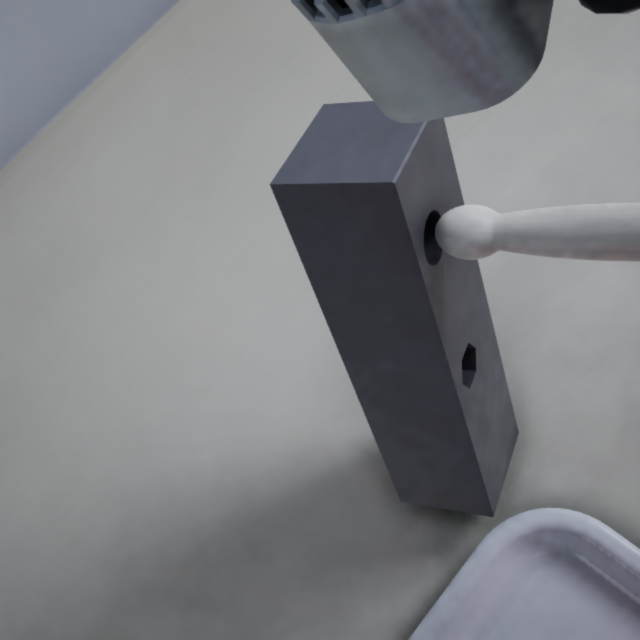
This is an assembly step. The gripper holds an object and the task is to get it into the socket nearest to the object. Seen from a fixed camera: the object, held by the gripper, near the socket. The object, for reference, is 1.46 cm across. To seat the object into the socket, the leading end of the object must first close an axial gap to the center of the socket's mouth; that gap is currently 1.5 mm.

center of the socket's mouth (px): [434, 238]
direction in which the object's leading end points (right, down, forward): [-0.88, -0.05, 0.48]
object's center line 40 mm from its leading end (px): [586, 232]
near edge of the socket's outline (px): [423, 238]
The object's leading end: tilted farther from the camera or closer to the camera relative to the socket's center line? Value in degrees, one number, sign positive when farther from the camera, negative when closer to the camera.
0
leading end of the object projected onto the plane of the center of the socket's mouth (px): [430, 232]
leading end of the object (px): [436, 232]
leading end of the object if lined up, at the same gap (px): [439, 238]
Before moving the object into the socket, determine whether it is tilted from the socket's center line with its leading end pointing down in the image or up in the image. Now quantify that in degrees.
down, 1°
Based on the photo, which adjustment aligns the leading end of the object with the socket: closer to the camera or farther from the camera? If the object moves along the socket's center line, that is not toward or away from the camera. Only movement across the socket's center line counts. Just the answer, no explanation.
farther
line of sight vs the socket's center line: 69°
